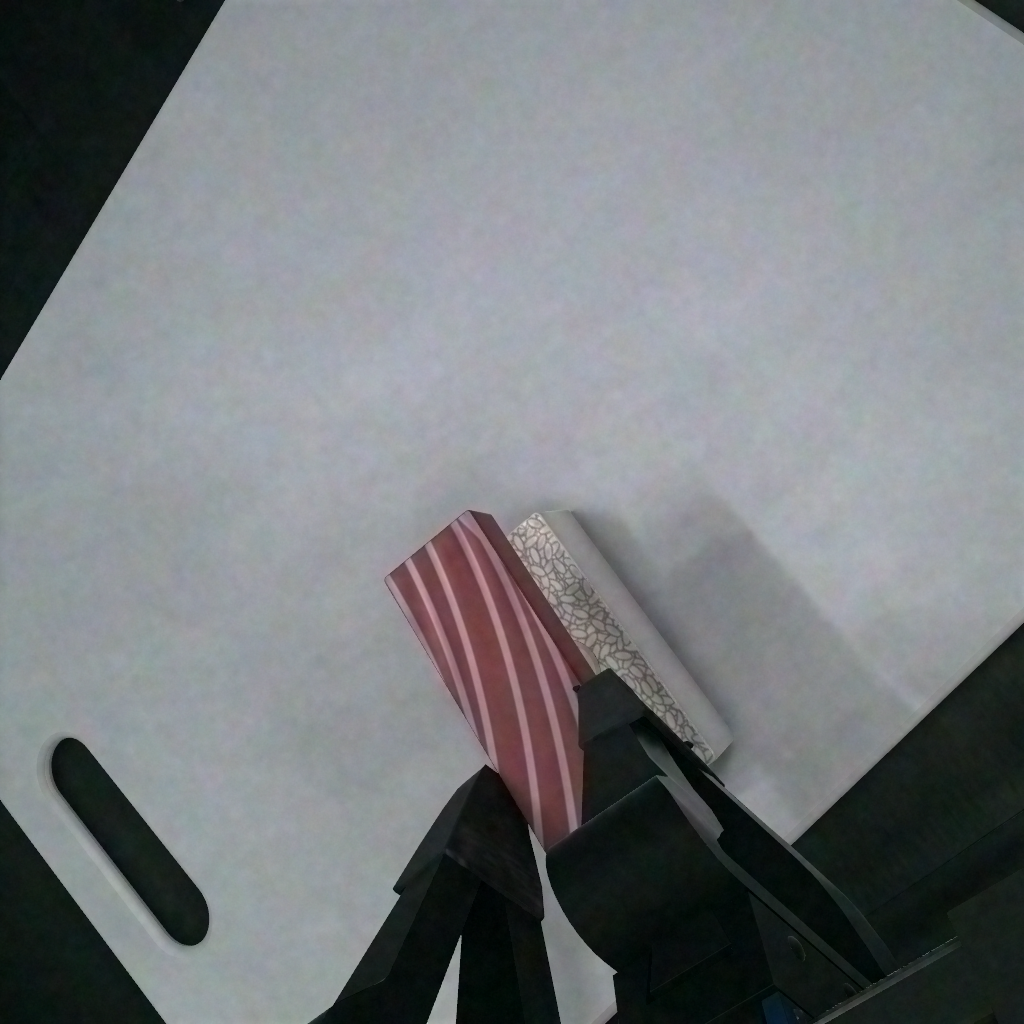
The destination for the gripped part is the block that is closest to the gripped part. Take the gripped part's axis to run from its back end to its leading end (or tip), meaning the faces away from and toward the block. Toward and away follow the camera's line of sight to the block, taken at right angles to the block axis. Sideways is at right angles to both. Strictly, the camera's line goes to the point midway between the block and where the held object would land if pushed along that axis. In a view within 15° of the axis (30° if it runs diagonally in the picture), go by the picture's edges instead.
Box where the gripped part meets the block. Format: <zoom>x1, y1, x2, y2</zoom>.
<zoom>320, 424, 920, 1024</zoom>
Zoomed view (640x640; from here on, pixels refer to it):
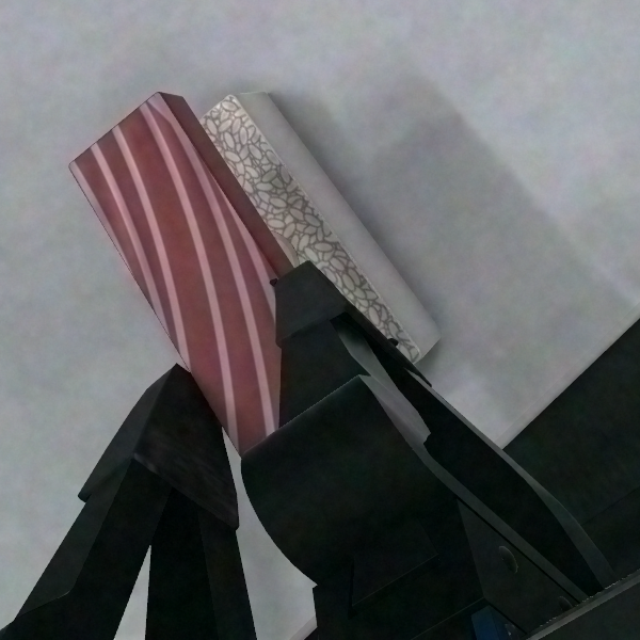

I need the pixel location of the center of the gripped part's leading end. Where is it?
(237, 291)

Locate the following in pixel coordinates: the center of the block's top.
(263, 266)

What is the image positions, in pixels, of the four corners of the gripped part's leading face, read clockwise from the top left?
(92, 167), (180, 91), (408, 437), (300, 511)

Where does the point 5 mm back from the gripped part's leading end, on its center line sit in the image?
(225, 292)

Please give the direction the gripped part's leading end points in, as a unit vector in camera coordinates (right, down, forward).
[0.45, 0.10, 0.89]

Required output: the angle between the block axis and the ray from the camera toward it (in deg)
23.2

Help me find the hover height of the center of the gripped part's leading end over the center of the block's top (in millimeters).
39.1

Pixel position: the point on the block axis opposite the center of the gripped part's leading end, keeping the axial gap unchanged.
(190, 302)

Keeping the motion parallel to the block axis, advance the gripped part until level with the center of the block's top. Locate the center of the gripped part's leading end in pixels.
(304, 256)

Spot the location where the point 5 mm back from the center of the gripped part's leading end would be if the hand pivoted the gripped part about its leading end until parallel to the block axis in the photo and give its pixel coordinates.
(227, 296)

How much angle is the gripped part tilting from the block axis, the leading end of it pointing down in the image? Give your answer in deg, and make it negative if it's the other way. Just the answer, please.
+8.7

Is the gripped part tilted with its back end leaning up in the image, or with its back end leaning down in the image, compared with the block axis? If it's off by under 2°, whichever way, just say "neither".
up

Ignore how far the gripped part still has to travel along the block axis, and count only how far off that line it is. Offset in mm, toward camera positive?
9.7 mm
